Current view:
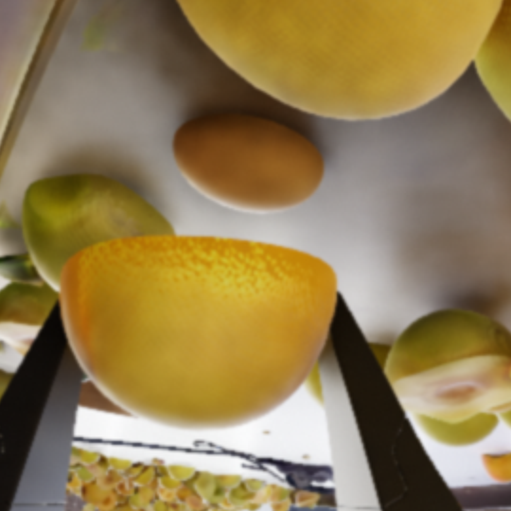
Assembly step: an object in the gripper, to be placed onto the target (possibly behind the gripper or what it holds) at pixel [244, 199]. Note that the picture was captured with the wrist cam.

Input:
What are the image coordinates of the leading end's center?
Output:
(200, 289)
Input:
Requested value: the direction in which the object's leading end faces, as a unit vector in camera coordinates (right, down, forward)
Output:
[0.04, -0.91, 0.41]
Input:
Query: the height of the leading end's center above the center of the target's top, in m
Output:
0.0205
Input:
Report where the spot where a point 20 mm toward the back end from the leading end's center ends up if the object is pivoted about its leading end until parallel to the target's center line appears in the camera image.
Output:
(186, 370)
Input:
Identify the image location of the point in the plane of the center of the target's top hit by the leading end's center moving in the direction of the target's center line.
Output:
(211, 215)
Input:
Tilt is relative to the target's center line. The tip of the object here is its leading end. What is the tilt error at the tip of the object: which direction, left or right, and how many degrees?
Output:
Left, 7.1°
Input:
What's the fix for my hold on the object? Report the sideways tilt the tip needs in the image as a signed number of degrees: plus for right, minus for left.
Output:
7.1°
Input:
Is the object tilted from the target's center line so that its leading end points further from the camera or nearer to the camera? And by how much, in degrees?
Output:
1.0 deg nearer
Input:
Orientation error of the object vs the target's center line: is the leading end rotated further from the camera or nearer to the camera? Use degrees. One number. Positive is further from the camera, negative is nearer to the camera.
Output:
-1.0
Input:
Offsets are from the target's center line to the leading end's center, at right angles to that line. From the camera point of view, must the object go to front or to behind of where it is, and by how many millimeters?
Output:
To front, 9.8 mm
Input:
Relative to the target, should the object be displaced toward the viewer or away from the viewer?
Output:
Toward the viewer
